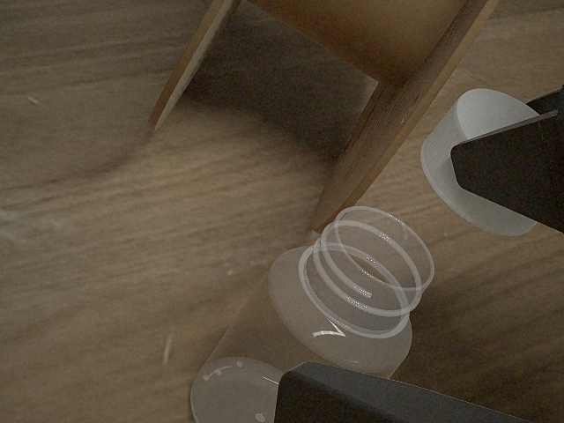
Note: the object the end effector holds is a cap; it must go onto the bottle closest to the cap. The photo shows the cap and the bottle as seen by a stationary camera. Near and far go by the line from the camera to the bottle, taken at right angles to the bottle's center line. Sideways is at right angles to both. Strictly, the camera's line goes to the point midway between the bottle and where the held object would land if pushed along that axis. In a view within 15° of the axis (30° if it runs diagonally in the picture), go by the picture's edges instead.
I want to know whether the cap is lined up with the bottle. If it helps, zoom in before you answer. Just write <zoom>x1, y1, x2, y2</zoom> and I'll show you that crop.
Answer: <zoom>274, 70, 564, 360</zoom>
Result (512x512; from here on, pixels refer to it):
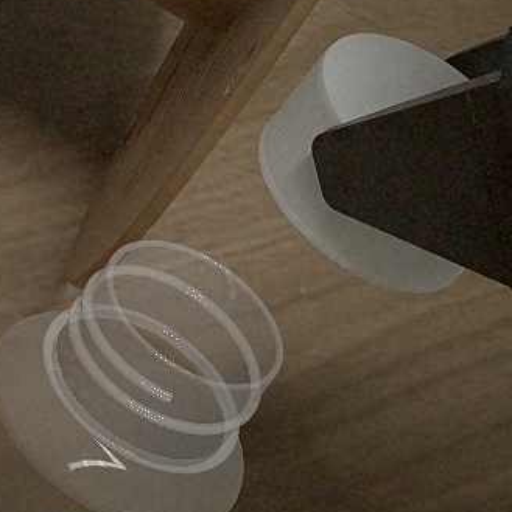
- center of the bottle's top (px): x=196, y=312
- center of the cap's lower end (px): x=361, y=200
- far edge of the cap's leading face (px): x=398, y=150
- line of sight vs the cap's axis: 58°
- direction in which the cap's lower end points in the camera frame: [-0.47, 0.65, 0.60]
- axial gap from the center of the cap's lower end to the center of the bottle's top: 24.5 mm
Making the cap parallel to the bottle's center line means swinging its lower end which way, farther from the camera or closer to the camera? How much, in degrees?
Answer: 1° closer
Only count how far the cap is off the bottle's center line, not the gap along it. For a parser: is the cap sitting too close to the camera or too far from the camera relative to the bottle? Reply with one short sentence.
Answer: It is too far from the camera.
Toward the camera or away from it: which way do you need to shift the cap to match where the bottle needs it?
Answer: Toward
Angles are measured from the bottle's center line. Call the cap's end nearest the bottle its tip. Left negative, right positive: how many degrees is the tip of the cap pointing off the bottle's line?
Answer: -2°
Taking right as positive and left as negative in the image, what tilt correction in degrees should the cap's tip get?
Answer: 2°
